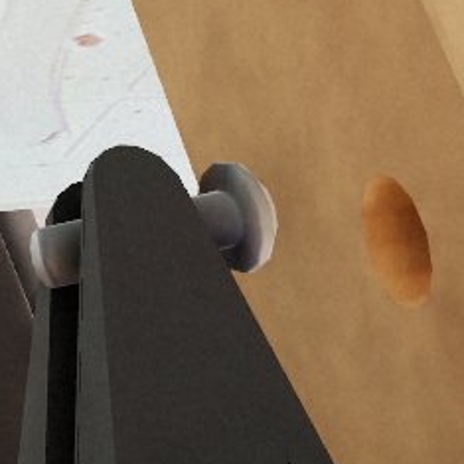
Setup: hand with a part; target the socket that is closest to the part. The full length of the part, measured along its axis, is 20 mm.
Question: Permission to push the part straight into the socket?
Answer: Not yet. Swing the part's rear end 13.0 degrees farther from the camera, pivoting on its leading end. Move the part 5.0 mm down in the image. Then slide it straight in.
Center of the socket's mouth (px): [395, 241]
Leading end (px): [254, 212]
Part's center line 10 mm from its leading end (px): [155, 234]
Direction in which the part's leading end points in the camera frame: [0.82, -0.16, 0.55]
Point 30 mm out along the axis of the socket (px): [70, 315]
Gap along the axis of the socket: 12.5 mm
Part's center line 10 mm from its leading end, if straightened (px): [144, 236]
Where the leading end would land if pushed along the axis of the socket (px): [383, 184]
